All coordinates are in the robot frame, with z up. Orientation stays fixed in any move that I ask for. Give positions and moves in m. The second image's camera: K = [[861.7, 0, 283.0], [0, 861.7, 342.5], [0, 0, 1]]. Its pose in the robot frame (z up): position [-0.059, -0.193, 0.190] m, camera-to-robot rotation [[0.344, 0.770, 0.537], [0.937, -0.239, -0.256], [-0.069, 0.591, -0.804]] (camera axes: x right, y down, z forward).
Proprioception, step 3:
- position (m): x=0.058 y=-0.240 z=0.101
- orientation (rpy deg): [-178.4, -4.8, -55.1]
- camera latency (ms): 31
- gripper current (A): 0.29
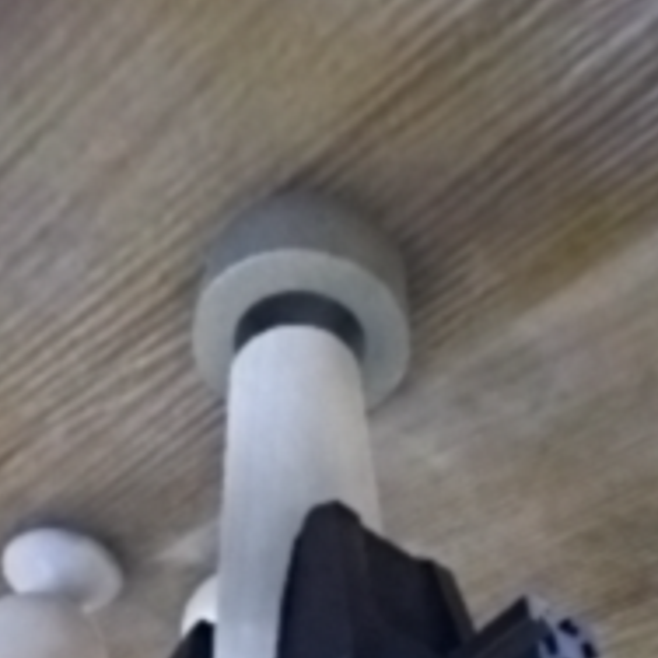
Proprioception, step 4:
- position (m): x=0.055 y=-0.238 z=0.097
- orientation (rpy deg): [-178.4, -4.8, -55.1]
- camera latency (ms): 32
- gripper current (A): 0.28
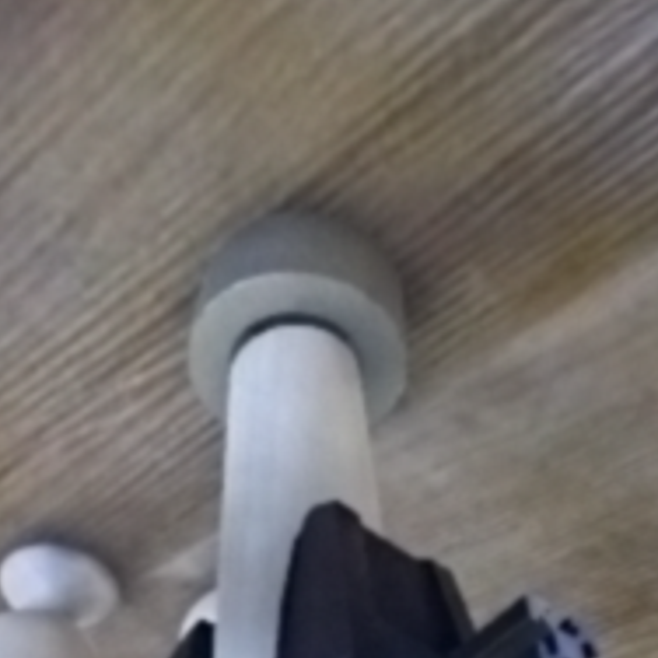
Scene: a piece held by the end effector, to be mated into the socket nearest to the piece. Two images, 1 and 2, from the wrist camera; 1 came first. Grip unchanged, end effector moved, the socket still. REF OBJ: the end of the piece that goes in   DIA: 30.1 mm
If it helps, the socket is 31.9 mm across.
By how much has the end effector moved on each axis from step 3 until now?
x=-0.003 y=0.002 z=-0.004

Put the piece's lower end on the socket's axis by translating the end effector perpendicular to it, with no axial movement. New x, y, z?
x=0.055 y=-0.238 z=0.097

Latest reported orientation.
[-178.4, -4.8, -55.1]

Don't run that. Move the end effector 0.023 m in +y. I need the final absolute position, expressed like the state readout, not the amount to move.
x=0.055 y=-0.215 z=0.097
